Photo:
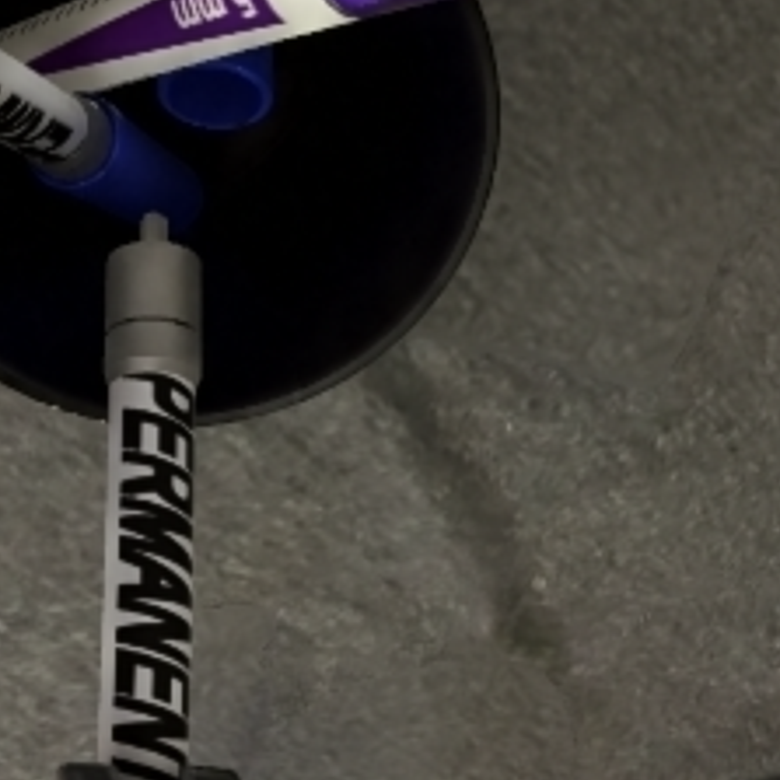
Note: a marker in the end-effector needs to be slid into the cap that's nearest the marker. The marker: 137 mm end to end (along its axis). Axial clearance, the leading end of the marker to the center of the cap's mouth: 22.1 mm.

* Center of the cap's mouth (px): (214,97)
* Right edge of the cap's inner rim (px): (263,103)
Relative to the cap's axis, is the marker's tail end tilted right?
Yes
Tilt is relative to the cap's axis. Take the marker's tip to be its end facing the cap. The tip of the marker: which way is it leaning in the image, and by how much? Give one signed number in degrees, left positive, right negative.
5°
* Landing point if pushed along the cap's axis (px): (167,89)
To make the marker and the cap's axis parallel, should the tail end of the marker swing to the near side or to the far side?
Near side
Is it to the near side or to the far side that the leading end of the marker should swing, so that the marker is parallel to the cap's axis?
Far side
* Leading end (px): (154,214)
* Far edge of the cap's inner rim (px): (211,124)
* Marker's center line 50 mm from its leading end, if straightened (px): (115,552)
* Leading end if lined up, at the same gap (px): (204,222)
